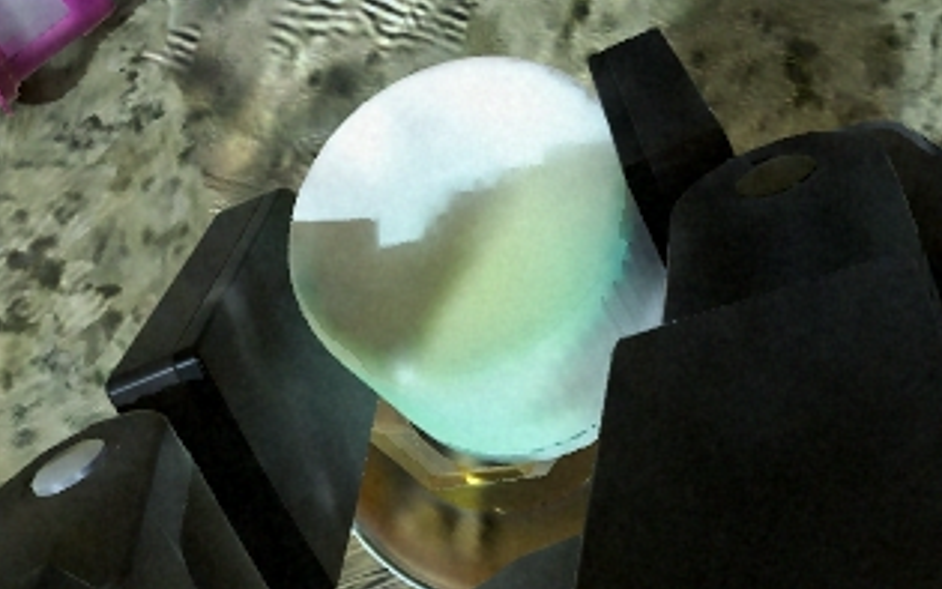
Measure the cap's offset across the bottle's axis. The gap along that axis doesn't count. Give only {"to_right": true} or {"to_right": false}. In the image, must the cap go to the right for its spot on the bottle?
{"to_right": false}
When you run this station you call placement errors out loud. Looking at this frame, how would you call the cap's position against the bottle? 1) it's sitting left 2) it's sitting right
2
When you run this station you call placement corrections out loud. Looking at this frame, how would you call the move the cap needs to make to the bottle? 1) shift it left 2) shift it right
1
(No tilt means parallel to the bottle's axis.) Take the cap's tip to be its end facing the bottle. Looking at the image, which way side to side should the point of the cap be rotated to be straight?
Left
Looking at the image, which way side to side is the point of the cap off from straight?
Right
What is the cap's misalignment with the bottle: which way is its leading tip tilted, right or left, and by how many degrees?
Right, 8.0 degrees
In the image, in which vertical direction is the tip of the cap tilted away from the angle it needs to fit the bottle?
Down
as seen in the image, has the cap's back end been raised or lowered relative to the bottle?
it's been raised.
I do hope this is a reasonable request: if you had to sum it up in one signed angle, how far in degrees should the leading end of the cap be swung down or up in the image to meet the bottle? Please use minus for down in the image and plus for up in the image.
+13.5°
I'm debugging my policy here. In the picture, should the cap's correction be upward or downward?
Downward
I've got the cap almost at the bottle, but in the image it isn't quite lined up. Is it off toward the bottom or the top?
top
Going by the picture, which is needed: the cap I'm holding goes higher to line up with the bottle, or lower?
lower
